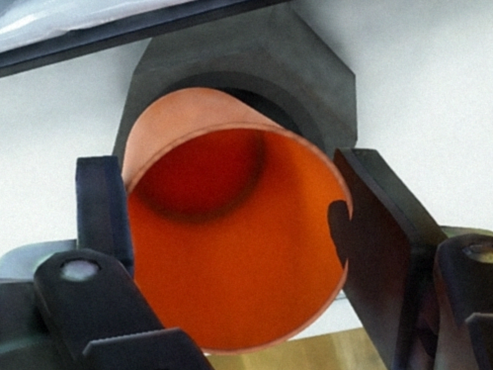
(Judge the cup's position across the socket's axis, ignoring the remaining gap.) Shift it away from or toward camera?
Away

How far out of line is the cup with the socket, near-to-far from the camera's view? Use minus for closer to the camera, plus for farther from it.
-4 mm

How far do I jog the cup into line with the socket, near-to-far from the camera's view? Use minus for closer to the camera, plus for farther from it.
+4 mm

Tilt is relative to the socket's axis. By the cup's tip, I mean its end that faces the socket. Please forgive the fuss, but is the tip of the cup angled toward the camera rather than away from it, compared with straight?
No

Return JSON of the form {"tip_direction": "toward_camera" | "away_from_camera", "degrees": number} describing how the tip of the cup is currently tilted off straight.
{"tip_direction": "away_from_camera", "degrees": 12}

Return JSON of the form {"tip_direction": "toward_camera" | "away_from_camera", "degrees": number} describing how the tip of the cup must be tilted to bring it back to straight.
{"tip_direction": "toward_camera", "degrees": 12}

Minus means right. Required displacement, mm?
-7 mm

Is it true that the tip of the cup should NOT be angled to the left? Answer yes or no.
yes

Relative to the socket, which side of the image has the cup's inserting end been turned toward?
Left
